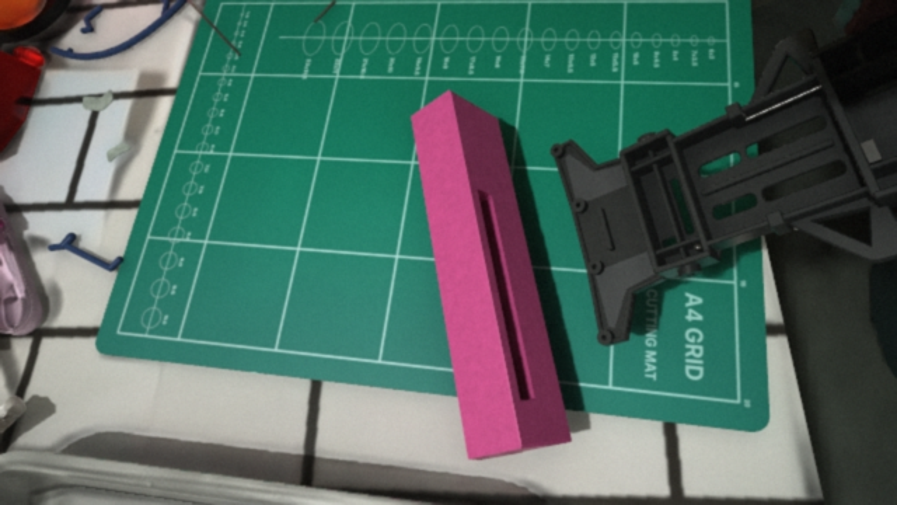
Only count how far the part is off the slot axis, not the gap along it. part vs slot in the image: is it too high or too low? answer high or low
high
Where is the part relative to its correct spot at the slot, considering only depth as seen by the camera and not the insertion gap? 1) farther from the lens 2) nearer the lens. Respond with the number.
1
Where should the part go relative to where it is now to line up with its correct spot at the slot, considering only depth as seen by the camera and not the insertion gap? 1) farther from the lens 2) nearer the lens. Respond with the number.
2
